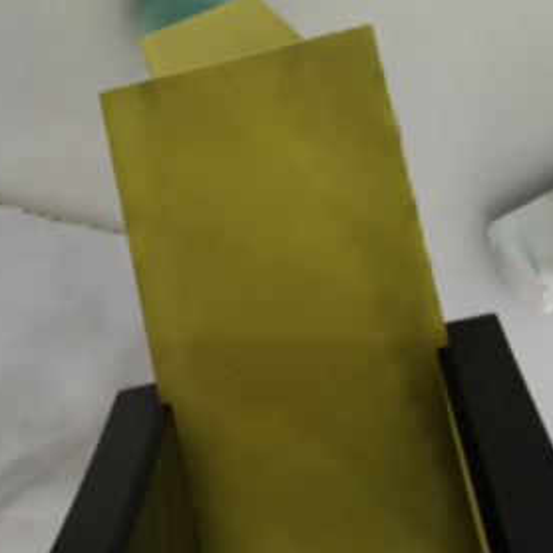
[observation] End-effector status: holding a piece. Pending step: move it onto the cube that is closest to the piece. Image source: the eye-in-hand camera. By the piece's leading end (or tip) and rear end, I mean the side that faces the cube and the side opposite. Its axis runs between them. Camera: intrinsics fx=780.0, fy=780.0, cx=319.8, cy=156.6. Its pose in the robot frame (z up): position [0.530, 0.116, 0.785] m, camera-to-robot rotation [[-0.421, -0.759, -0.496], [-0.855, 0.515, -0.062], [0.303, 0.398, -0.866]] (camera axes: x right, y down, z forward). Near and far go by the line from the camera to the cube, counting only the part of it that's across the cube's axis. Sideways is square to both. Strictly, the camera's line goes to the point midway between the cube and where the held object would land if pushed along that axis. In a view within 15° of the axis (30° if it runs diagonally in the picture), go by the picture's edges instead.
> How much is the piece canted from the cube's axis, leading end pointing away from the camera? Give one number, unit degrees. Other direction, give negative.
13
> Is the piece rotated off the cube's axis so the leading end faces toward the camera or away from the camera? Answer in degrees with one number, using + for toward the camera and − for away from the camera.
-13
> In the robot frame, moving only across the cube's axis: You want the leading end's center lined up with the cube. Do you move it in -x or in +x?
-x
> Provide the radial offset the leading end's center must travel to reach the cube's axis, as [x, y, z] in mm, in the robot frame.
[-3.0, -6.5, 0.0]
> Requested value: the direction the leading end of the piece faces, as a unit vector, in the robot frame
[-0.22, -0.23, -0.95]
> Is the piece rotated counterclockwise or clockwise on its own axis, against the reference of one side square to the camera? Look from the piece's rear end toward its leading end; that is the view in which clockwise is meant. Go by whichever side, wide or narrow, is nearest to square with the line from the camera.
Counterclockwise
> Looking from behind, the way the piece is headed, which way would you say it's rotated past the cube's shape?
Clockwise.
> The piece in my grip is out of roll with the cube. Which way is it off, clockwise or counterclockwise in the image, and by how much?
Clockwise, by 2°.
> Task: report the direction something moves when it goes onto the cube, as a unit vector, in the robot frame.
[0.00, 0.00, -1.00]
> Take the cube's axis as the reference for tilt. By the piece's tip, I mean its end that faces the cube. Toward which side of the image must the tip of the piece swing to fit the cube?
Left
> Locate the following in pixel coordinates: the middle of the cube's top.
(323, 229)
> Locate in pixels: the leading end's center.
(307, 306)
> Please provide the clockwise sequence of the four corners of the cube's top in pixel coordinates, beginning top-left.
(186, 181), (396, 98), (438, 269), (255, 349)
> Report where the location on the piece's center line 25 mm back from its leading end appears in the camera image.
(302, 456)
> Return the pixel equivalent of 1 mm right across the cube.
7.4
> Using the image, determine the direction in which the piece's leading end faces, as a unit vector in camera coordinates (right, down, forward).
[0.00, -0.33, 0.94]
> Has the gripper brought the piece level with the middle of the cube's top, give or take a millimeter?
No
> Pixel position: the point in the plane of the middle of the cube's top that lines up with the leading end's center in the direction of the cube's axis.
(272, 238)
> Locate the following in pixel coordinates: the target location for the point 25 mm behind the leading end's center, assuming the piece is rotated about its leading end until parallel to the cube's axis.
(389, 467)
